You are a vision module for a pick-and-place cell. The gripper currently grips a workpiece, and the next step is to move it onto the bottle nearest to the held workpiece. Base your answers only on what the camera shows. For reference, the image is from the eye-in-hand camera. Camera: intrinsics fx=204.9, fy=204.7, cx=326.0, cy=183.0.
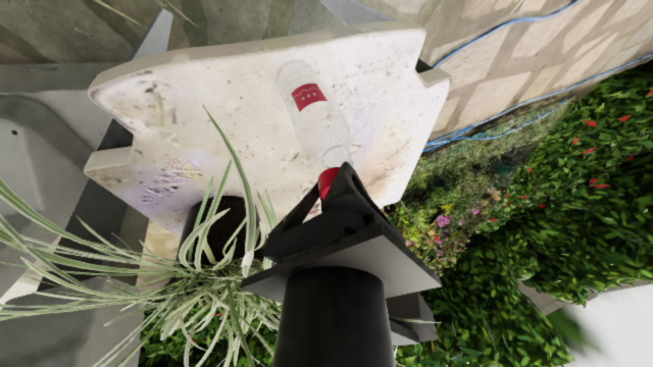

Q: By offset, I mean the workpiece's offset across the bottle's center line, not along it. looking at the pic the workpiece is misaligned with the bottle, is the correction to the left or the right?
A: to the right

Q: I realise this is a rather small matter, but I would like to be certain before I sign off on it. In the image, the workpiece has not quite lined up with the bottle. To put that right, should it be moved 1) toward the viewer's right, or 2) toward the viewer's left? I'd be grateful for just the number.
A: 1

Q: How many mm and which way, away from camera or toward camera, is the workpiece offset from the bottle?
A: 5.4 mm toward the camera.

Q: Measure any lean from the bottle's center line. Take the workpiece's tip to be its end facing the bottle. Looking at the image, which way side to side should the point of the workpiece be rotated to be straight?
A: Left

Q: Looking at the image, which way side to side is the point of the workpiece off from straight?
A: Right

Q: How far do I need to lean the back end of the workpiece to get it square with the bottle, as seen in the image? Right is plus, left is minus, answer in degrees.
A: 12°
